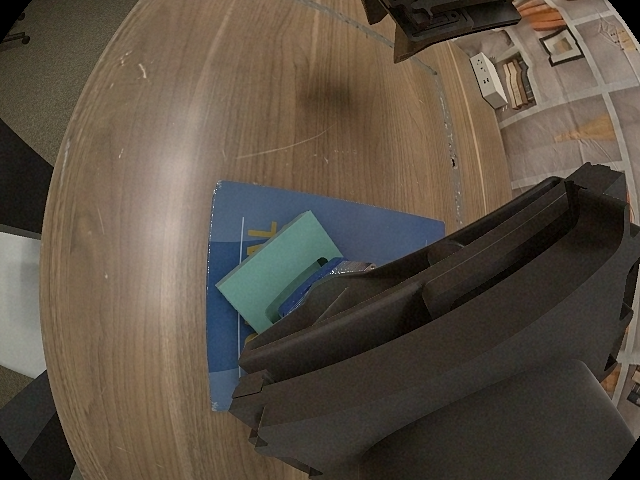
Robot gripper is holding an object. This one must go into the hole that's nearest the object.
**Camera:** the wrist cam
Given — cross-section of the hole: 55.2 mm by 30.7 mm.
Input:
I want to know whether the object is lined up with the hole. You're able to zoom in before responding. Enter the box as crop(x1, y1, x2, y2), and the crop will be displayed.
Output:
crop(200, 190, 380, 370)
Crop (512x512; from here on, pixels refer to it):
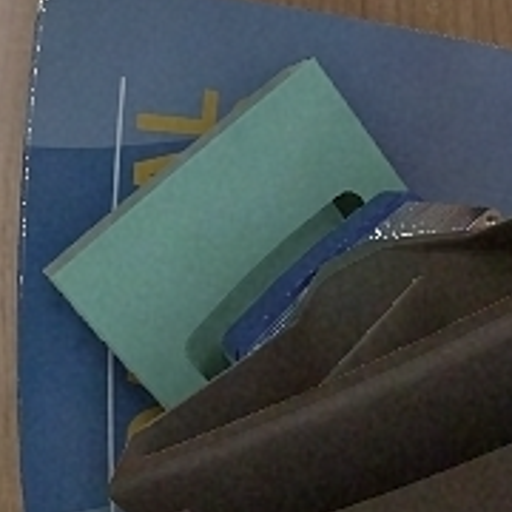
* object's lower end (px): (333, 300)
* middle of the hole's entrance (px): (305, 308)
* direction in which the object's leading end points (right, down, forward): [-0.45, 0.02, 0.89]
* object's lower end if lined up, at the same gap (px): (322, 312)
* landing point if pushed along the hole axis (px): (315, 296)
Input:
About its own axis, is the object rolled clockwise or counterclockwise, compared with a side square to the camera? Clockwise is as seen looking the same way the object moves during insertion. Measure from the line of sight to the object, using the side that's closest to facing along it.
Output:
clockwise
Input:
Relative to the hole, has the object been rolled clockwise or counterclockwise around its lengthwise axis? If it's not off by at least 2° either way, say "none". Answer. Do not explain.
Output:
none
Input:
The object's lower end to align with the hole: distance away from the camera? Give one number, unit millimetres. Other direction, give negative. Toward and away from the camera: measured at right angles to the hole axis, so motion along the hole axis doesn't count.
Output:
-1.9
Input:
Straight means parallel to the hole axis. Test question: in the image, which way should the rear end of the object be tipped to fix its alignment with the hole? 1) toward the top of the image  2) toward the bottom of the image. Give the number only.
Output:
1
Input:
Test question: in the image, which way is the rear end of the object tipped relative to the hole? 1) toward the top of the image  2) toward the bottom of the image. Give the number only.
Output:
2
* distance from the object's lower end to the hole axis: 3.6 mm
